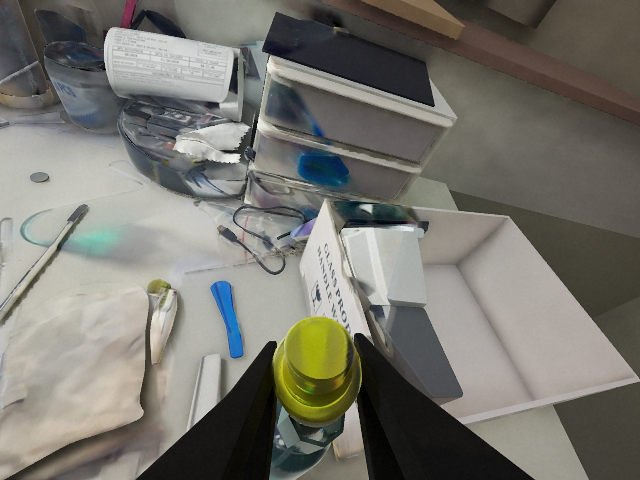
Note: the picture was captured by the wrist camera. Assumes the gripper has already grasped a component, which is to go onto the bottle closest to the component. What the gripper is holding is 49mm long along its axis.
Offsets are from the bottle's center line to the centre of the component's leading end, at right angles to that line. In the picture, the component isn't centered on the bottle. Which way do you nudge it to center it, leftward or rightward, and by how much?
Rightward, 4.7 mm
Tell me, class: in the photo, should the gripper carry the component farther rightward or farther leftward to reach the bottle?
It should carry it farther rightward.
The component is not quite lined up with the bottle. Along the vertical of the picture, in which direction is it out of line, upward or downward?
Upward
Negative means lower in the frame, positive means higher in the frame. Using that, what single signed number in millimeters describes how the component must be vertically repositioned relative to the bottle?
-7.3 mm
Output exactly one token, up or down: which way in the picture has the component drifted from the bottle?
up
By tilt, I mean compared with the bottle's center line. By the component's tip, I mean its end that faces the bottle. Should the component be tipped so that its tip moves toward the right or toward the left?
Its tip should move toward the left.
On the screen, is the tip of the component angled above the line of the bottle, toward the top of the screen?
Yes
